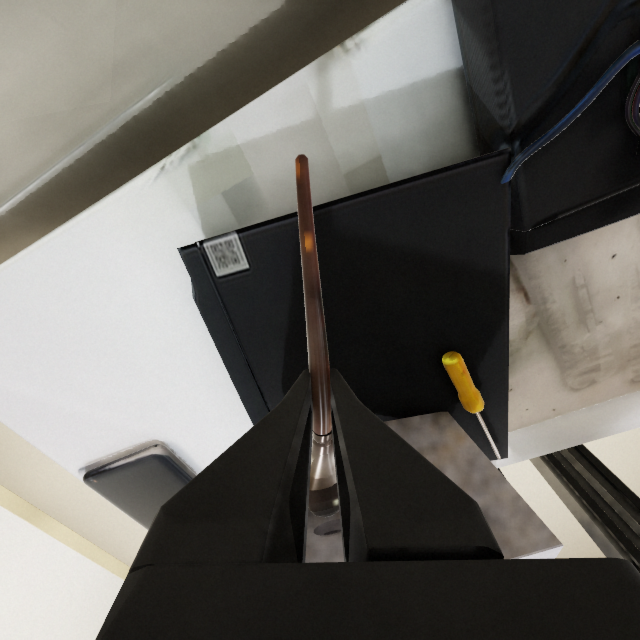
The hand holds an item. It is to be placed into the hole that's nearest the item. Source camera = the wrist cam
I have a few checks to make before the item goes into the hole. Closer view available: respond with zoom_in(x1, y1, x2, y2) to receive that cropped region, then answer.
zoom_in(260, 440, 390, 570)
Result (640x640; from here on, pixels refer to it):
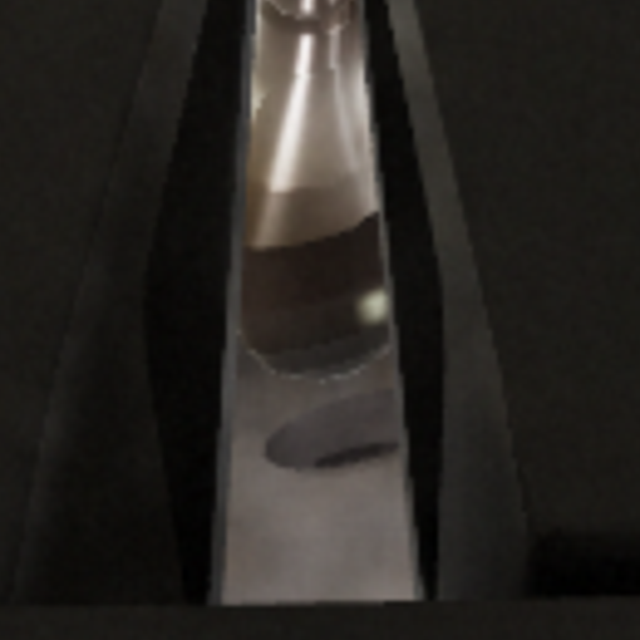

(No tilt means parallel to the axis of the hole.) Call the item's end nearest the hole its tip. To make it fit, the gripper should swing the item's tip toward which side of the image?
Left

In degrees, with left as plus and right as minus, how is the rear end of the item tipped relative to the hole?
+2°

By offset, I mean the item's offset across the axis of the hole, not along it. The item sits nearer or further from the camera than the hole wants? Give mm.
Further, 3.5 mm.

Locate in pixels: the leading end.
(339, 372)

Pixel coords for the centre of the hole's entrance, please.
(357, 428)

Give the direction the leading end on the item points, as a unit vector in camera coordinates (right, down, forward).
[0.05, 0.90, 0.43]

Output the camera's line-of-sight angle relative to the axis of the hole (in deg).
27°

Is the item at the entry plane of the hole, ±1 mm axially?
No

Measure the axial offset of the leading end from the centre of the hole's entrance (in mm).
4.4 mm

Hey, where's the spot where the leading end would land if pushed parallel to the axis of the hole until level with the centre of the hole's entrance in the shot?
(340, 394)

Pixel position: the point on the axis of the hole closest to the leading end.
(357, 405)
